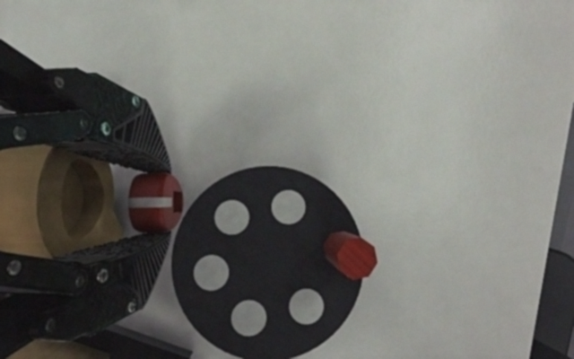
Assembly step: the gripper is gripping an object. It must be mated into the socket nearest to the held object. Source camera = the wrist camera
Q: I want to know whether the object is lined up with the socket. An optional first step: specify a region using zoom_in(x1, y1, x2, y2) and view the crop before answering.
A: zoom_in(30, 90, 240, 300)
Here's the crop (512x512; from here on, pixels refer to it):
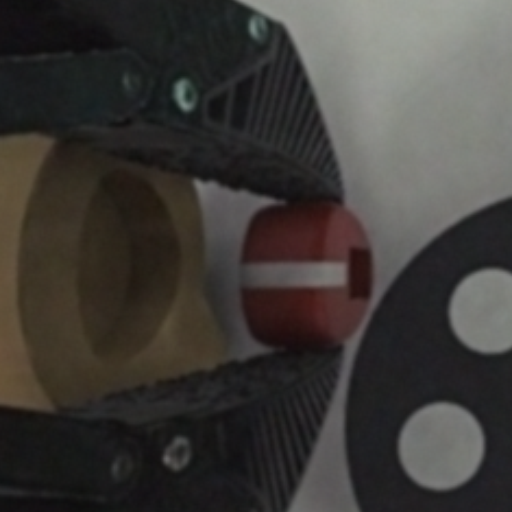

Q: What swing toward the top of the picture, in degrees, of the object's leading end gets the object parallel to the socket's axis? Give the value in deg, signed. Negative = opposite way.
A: 1

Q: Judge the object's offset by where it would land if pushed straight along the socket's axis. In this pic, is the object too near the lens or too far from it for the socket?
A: Too far

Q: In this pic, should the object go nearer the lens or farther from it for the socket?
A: Nearer

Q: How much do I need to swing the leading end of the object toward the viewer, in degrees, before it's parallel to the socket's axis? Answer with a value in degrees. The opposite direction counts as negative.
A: 6
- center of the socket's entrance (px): (131, 265)
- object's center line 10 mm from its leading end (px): (314, 274)
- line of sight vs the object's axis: 63 deg
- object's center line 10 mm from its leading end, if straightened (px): (316, 275)
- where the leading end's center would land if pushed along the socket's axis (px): (191, 275)
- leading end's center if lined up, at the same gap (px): (225, 266)
